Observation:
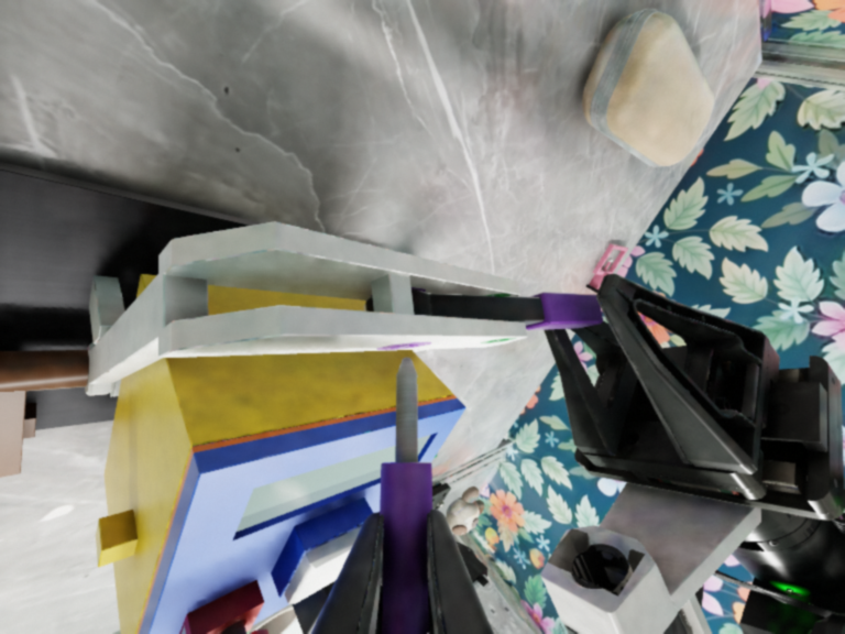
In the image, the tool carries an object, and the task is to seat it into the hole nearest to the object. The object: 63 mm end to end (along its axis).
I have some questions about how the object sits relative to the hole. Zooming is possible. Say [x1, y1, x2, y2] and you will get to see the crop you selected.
[320, 330, 470, 480]
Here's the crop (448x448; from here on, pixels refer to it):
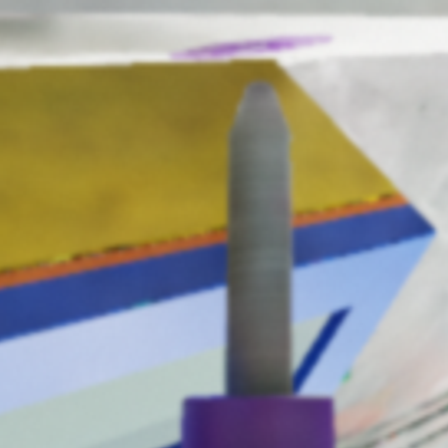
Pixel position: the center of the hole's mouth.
(252, 47)
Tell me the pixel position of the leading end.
(259, 83)
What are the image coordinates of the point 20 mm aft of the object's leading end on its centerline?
(259, 298)
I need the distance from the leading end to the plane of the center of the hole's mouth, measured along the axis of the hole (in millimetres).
4.1
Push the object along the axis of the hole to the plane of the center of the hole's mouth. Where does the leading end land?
(255, 42)
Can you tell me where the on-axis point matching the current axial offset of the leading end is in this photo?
(256, 87)
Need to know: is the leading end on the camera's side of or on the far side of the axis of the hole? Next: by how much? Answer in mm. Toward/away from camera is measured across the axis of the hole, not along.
Unclear from this view: somewhere between 18.0 mm to the camera's side and 2.0 mm to the camera's side. I'd look again from closer, or from another side.
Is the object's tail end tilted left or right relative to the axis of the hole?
Left
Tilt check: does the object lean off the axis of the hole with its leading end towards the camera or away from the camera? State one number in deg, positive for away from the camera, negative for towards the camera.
11
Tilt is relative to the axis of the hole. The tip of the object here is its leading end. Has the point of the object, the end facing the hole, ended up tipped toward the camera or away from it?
Away from it
